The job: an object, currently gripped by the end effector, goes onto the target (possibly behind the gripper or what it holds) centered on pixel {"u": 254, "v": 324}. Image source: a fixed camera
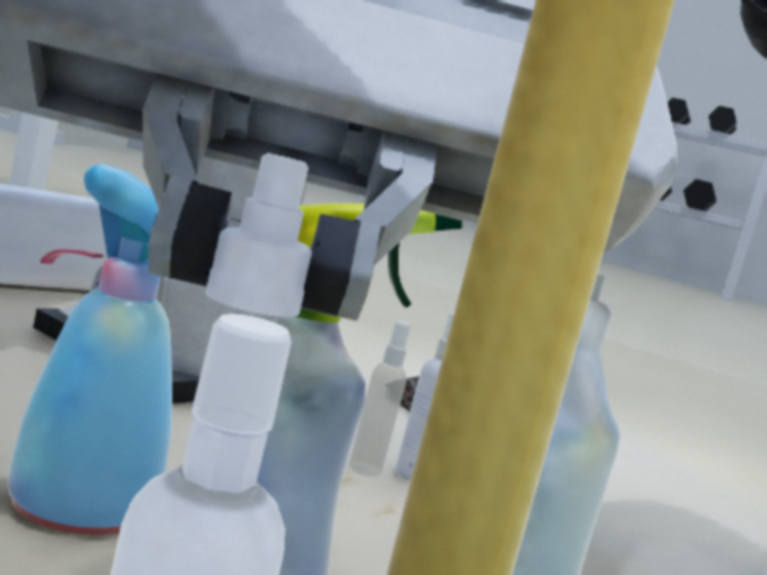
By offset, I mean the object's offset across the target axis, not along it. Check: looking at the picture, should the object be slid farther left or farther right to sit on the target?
Farther right
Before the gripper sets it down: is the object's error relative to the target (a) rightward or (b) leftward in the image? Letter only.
b
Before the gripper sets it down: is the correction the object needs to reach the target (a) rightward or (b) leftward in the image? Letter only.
a
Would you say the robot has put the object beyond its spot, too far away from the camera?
Yes
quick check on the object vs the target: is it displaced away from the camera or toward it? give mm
away from the camera, 10 mm
